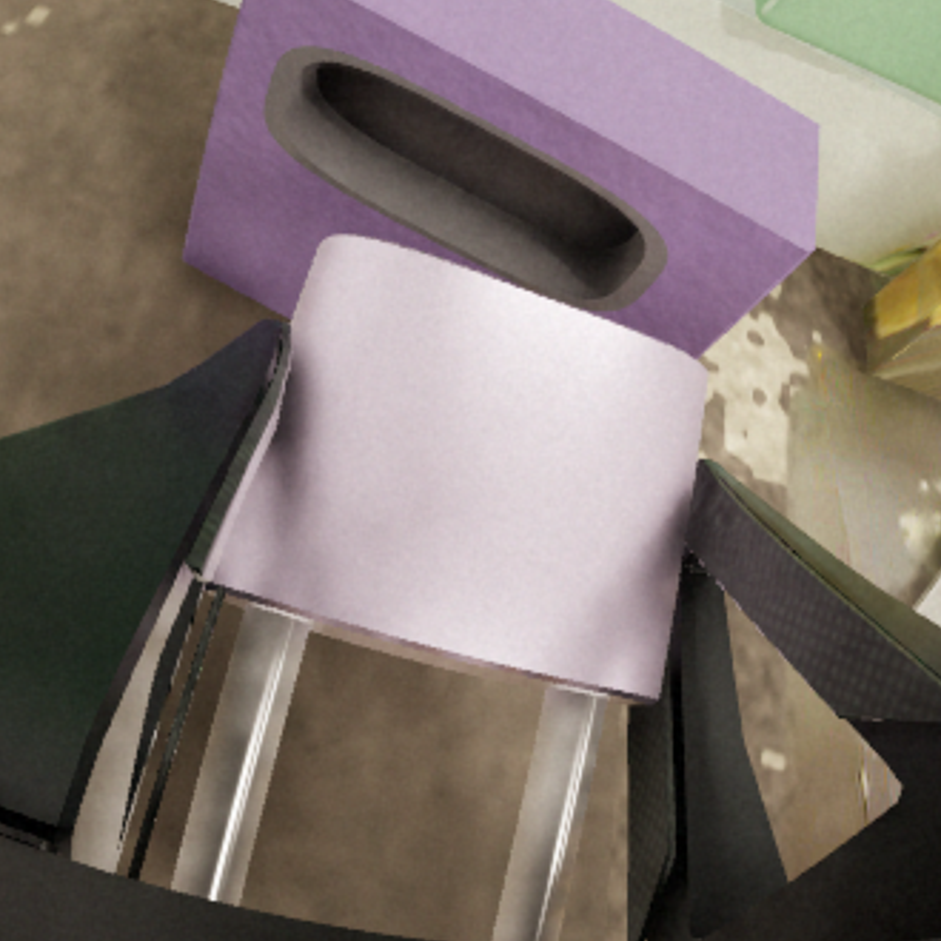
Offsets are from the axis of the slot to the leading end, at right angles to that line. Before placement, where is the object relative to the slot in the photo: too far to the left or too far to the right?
It's too far to the right.

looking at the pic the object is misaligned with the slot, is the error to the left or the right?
to the right

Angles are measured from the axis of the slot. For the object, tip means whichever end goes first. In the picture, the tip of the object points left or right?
left

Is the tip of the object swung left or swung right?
It's swung left.

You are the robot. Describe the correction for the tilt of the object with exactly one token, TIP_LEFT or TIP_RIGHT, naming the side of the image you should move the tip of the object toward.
TIP_RIGHT

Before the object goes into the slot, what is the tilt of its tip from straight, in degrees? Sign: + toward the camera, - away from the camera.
+13°

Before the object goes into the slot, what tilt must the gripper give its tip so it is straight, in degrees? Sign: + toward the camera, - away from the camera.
-13°

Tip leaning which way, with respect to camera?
Toward the camera.
